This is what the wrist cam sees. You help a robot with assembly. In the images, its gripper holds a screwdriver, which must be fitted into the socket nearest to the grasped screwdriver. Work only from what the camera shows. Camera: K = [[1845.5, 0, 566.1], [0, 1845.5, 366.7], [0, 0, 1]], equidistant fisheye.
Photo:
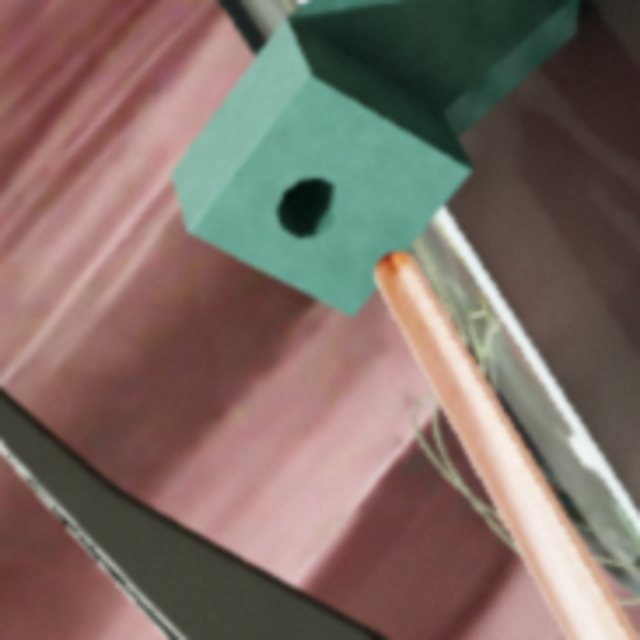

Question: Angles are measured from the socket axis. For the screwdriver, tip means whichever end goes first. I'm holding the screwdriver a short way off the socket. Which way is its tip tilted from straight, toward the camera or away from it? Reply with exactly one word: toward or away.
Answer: away
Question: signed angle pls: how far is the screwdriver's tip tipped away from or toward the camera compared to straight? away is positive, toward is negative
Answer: +7°
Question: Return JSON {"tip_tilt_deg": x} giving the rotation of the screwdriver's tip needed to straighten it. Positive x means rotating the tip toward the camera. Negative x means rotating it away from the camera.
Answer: {"tip_tilt_deg": 7}
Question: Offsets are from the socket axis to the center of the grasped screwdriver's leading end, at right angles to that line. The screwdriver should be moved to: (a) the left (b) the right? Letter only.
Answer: a
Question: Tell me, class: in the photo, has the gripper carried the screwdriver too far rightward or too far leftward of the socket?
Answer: It has carried it too far rightward.
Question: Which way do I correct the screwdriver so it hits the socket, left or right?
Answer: left
